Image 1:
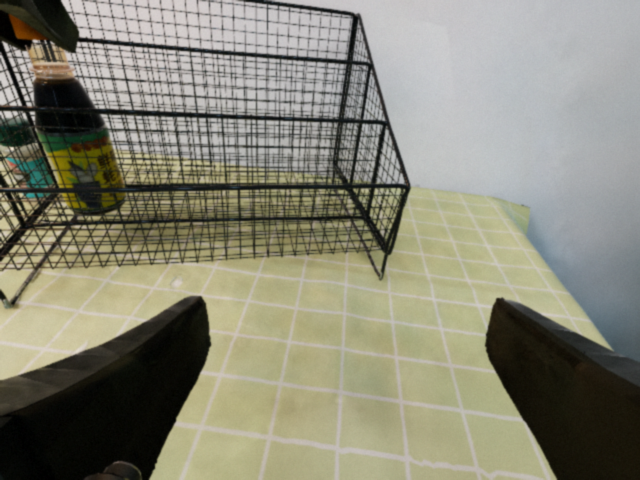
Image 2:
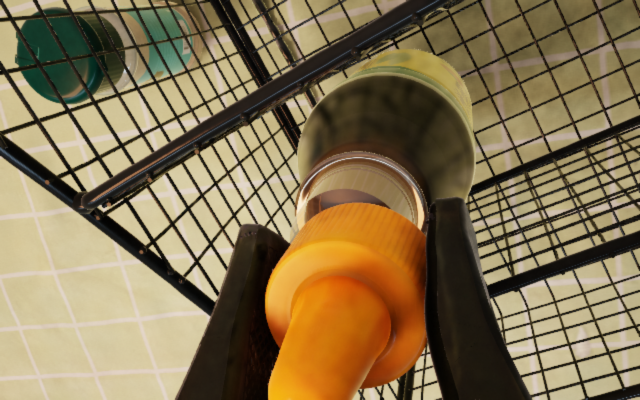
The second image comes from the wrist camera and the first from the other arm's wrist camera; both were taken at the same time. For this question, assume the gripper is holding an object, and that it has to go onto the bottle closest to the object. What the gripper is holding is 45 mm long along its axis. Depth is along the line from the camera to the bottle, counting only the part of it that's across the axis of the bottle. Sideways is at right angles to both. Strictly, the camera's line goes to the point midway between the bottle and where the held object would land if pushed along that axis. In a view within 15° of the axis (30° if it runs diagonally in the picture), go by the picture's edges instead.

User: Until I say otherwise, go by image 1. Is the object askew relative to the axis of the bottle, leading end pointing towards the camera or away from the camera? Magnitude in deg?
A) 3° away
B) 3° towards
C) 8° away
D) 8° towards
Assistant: B
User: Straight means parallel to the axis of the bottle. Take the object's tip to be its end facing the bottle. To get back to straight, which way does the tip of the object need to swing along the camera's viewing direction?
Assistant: Away from the camera
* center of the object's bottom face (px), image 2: (363, 274)
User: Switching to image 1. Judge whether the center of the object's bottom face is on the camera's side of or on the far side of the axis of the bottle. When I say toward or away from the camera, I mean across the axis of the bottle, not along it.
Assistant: camera's side
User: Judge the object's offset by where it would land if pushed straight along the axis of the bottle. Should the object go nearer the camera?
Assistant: No
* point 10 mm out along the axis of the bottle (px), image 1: (46, 51)
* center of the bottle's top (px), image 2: (357, 221)
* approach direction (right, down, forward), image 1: [-0.10, 0.80, 0.59]
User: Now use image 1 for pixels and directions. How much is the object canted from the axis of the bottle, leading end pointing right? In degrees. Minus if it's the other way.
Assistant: 1
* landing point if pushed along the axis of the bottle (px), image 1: (51, 66)
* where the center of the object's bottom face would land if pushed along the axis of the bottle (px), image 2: (376, 237)
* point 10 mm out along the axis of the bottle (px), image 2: (350, 238)
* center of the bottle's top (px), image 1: (51, 64)
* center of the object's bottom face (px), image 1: (41, 38)
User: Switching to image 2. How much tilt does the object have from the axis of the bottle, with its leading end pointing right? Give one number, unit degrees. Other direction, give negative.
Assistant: 3
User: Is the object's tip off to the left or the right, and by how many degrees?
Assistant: The right, 3°
